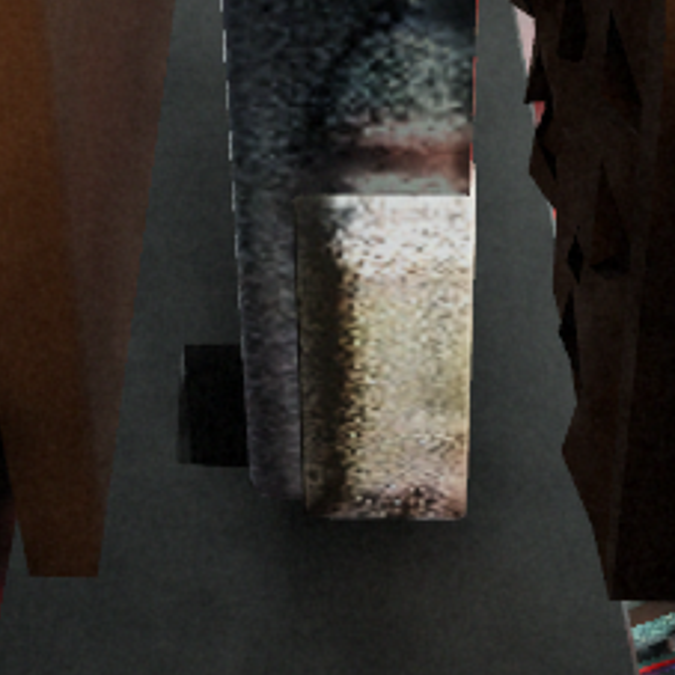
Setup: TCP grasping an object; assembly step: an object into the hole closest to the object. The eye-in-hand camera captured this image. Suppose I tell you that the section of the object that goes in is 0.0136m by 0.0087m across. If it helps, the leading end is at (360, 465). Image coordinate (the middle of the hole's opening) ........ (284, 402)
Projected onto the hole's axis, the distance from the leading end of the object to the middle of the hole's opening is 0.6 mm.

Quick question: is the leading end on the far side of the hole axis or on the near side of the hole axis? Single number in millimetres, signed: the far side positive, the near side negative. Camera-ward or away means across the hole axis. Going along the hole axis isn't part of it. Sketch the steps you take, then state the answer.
Leading end at (360, 465), hole at (284, 402)
Gap along the axis ≈ 0.6 mm
Pushed straight in, it lands at (360, 471)
Its miss has a component of 70.3 px to the near side
Scale that way ≈ 13.57 px/mm
Offset = 70.3 / 13.57 = 5.2 mm
So: -5.2
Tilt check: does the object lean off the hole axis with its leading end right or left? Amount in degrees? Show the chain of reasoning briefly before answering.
Leading end at (360, 465)
30 mm back along its center line: (356, 122)
If it were straight, that would be at (357, 124)
The difference has a component of 0.4 px left
At about 17.5 px/mm, that's 0.4 / 17.5 = 0.0 mm
Its rear end leans asin(0.0 / 30) = 0° that way
So: 0°
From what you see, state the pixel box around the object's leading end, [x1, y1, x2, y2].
[258, 408, 466, 526]
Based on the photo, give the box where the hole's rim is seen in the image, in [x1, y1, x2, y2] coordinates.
[175, 340, 396, 468]
